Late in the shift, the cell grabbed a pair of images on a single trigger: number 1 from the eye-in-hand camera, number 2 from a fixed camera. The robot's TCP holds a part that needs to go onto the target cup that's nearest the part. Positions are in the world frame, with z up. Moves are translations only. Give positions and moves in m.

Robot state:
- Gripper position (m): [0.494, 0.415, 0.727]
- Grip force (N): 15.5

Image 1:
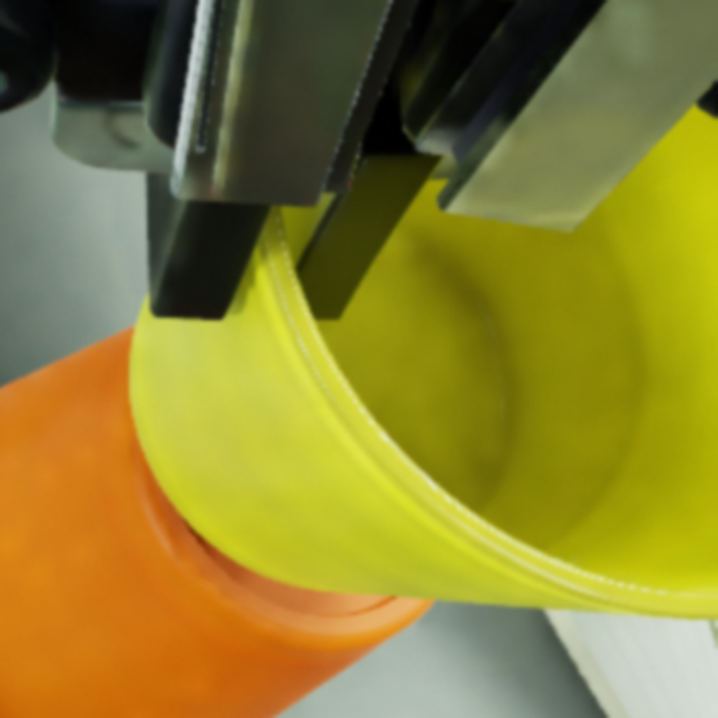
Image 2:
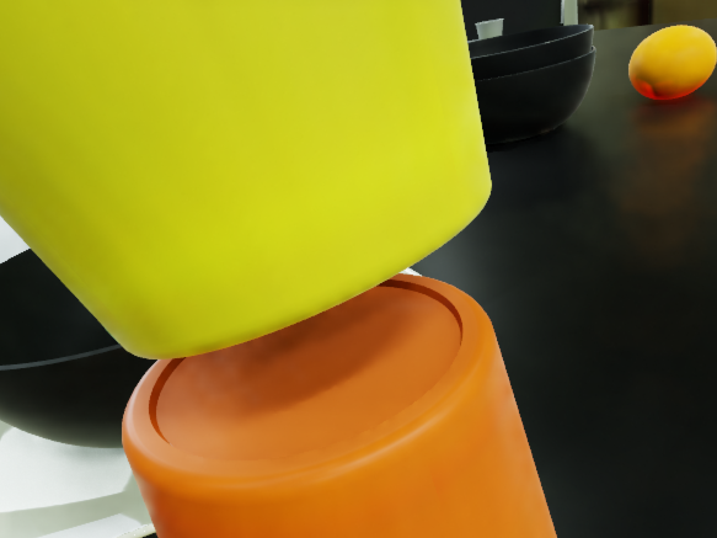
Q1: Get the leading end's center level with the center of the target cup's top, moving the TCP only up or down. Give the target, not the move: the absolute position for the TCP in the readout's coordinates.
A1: [0.494, 0.415, 0.716]
